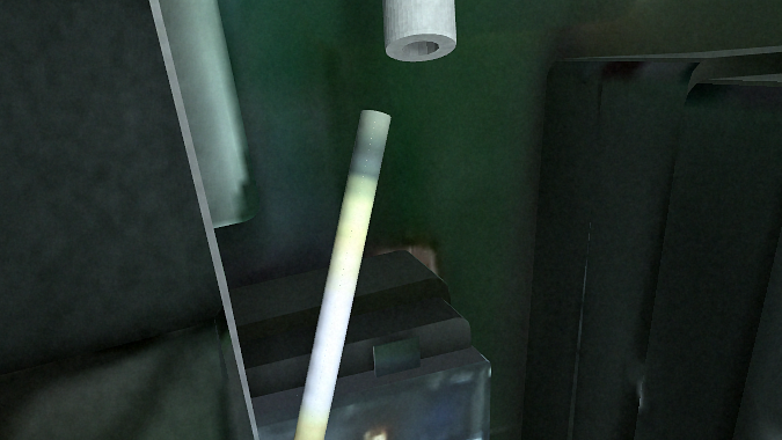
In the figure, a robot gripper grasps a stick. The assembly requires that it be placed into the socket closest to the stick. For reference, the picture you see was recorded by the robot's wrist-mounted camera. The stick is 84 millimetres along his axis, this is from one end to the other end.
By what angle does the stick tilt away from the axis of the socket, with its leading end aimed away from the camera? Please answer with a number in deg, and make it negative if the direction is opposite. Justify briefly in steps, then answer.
If it were straight, the stick would be seen about 75° from end-on
It's seen about 78° from end-on
Its tail end leans 78 - 75 = 3° farther from the camera, so its leading end points closer to the camera
=> -3
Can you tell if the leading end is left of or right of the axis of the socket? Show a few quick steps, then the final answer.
Leading end at (376, 114), socket at (420, 48)
Gap along the axis ≈ 8.8 mm
Pushed straight in, it lands at (373, 59)
Its miss has a component of 47.5 px left
Scale that way ≈ 6.45 px/mm
Offset = 47.5 / 6.45 = 7.4 mm
=> Left
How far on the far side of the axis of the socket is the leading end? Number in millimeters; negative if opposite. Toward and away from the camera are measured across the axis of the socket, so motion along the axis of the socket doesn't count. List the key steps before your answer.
Leading end at (376, 114), socket at (420, 48)
Gap along the axis ≈ 8.8 mm
Pushed straight in, it lands at (373, 59)
Its miss has a component of 7.2 px farther from the camera
Scale that way ≈ 2.45 px/mm
Offset = 7.2 / 2.45 = 2.9 mm
=> 2.9
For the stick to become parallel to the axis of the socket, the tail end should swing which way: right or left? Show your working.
Leading end at (376, 114)
50 mm back along its center line: (312, 420)
If it were straight, that would be at (391, 432)
The difference has a component of 79.5 px left
At about 6.28 px/mm, that's 79.5 / 6.28 = 12.7 mm
Its tail end leans asin(12.7 / 50) = 15° that way, so its leading end points right
=> Right
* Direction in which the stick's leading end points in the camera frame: [0.20, -0.98, -0.03]
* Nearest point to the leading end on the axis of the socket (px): (423, 105)
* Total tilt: 15°
